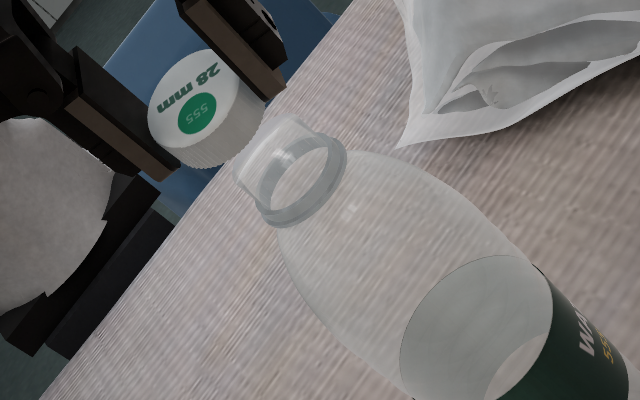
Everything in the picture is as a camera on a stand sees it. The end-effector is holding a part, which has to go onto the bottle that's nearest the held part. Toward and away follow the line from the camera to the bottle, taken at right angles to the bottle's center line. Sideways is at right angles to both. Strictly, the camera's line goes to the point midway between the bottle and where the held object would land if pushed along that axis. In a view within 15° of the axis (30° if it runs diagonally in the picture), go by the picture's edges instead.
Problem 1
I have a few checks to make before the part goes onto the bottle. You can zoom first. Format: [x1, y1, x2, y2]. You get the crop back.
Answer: [190, 30, 380, 220]
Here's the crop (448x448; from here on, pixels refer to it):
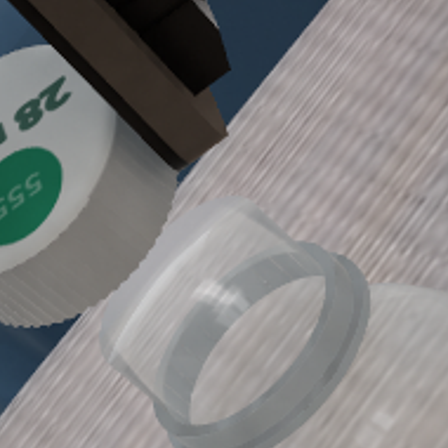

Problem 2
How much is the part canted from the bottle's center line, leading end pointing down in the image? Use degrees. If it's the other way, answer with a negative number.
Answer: -1

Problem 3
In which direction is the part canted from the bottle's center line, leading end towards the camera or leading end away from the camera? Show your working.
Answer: If it were straight, the part would be seen about 66° from end-on
It's seen about 49° from end-on
Its rear end leans 66 - 49 = 17° towards the camera, so its leading end points away from the camera
Answer: Away

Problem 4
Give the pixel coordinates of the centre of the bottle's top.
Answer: (179, 281)

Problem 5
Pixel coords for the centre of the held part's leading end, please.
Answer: (68, 209)

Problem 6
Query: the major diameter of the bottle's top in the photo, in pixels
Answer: 217

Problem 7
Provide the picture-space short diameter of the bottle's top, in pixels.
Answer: 100

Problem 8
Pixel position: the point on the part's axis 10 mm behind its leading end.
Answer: (17, 166)

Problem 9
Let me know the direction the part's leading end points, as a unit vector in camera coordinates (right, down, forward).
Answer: [0.50, 0.42, 0.75]

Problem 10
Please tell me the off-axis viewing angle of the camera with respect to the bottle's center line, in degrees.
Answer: 63

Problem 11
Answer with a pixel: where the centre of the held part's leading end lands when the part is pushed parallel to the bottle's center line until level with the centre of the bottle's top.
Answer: (166, 297)

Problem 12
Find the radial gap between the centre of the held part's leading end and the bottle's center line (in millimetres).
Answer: 2.5
